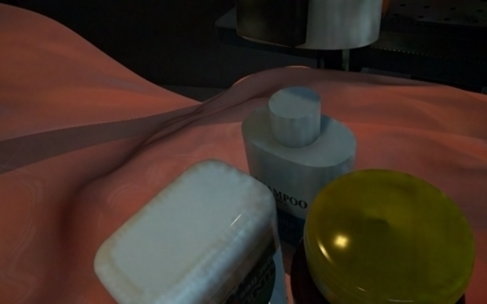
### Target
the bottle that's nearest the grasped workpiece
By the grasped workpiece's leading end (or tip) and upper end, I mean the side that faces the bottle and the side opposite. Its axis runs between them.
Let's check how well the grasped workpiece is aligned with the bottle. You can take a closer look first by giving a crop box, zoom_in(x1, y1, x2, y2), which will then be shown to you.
zoom_in(180, 0, 420, 240)
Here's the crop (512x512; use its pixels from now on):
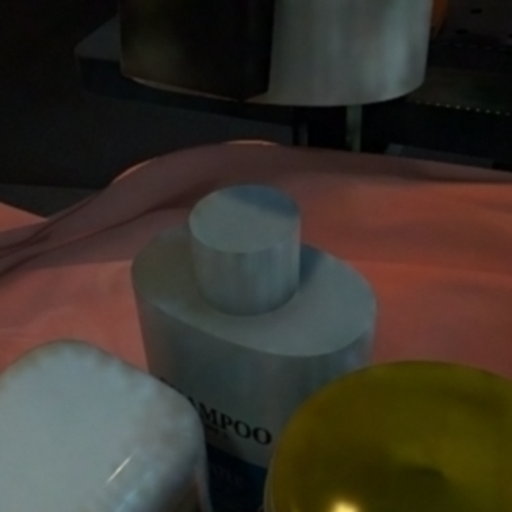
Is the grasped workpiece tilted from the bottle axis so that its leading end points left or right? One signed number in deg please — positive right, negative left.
-2
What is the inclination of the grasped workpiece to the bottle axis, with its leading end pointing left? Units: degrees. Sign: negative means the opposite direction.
2
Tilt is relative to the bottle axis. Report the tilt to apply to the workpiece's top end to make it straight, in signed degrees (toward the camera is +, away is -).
+15°
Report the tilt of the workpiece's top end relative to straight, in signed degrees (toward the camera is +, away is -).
-15°
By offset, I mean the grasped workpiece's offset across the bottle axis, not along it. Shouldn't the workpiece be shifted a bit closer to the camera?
Yes
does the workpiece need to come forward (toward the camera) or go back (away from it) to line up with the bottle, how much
forward, 6.3 mm
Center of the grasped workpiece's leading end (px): (265, 75)
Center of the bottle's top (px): (244, 217)
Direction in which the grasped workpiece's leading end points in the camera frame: [0.07, 0.86, 0.50]
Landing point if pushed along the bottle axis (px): (268, 192)
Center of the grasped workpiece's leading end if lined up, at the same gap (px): (238, 99)
